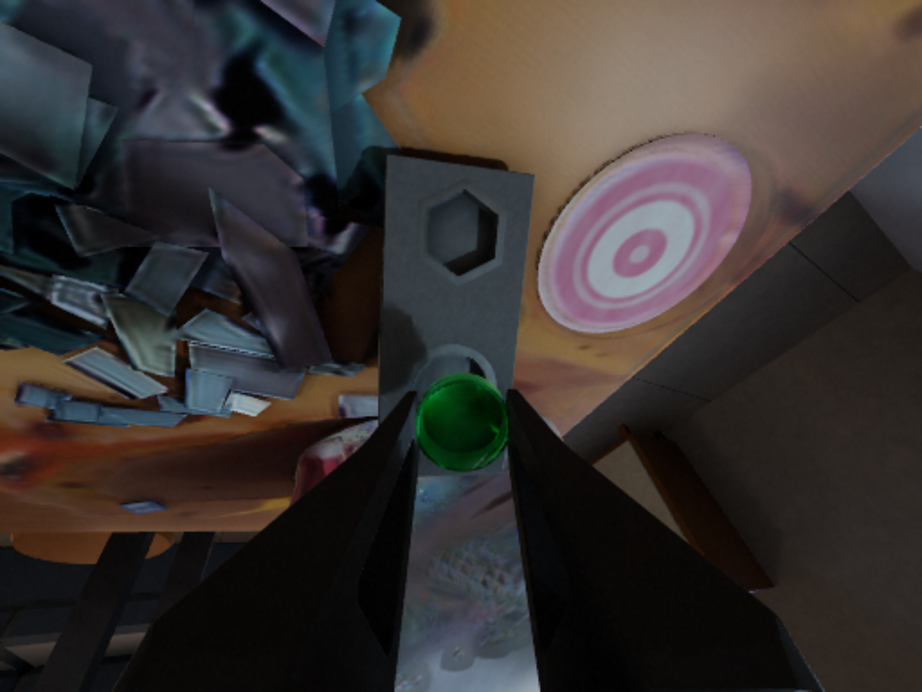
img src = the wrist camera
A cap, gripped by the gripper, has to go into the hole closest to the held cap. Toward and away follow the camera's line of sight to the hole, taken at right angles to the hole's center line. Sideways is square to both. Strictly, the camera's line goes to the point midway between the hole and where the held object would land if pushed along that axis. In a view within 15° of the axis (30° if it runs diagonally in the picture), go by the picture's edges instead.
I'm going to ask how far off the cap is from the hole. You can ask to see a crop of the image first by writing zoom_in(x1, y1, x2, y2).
zoom_in(340, 330, 530, 520)
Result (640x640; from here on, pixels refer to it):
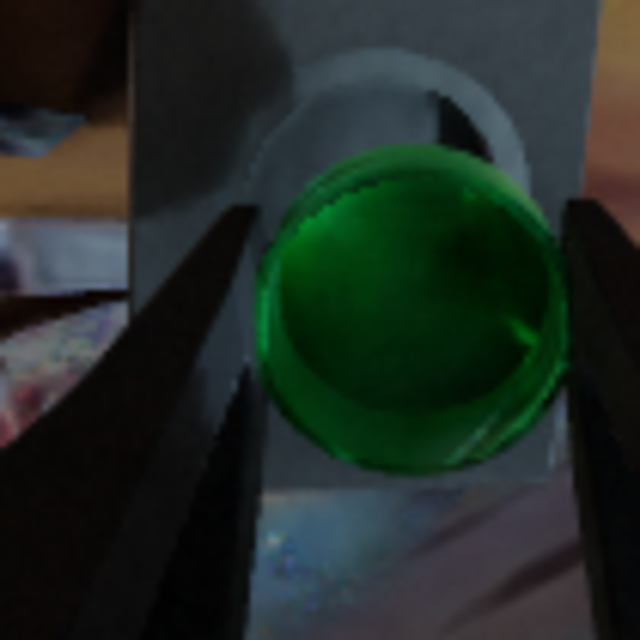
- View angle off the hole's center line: 22°
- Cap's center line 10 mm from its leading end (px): x=414, y=322
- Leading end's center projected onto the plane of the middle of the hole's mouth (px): x=376, y=206
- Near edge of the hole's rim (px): x=320, y=92
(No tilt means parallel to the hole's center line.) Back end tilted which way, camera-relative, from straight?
Toward the camera.
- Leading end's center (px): x=413, y=283
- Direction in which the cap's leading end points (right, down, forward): [0.00, -0.16, 0.99]
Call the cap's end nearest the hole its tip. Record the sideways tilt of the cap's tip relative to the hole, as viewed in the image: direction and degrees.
Right, 8°
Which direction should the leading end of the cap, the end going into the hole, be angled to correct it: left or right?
left
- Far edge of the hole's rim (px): x=423, y=311
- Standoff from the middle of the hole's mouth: 23.1 mm
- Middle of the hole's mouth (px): x=373, y=205
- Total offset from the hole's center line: 0.4 mm
